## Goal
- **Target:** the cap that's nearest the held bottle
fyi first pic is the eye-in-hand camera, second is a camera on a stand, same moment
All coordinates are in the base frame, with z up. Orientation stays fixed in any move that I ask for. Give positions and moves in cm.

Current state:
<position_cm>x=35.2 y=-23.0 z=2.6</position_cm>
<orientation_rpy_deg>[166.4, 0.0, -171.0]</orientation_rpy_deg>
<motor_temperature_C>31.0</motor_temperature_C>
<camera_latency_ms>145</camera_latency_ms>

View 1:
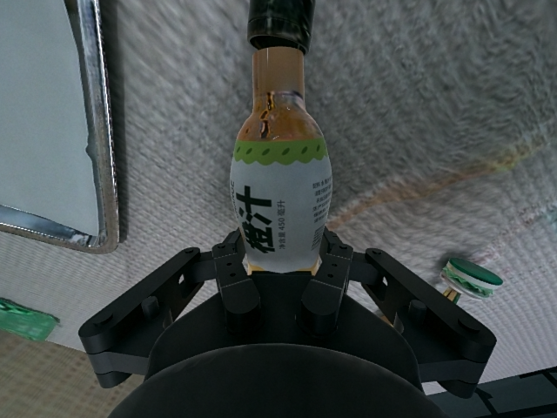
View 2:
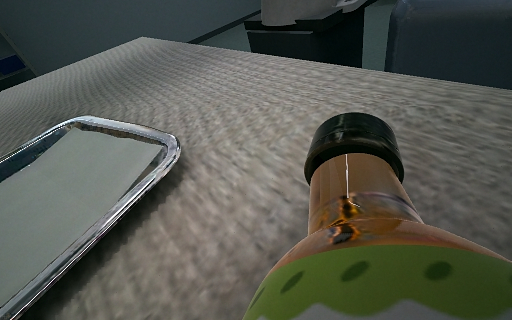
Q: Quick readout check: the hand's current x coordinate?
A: 35.2 cm
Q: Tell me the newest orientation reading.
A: [166.4, 0.0, -171.0]
